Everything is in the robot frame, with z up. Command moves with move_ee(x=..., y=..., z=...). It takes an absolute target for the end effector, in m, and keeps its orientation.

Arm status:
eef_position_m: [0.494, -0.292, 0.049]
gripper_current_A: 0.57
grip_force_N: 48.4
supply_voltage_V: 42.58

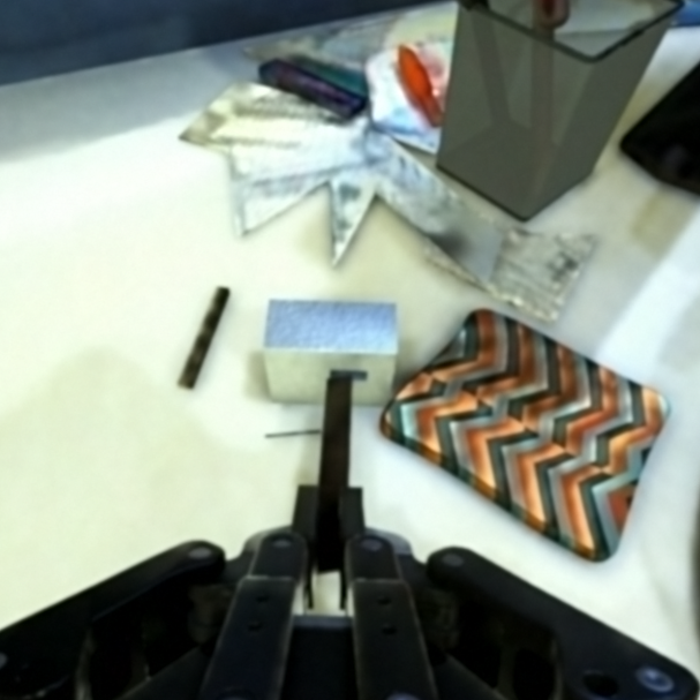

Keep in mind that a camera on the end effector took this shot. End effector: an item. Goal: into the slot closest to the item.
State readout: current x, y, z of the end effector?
[0.494, -0.292, 0.049]
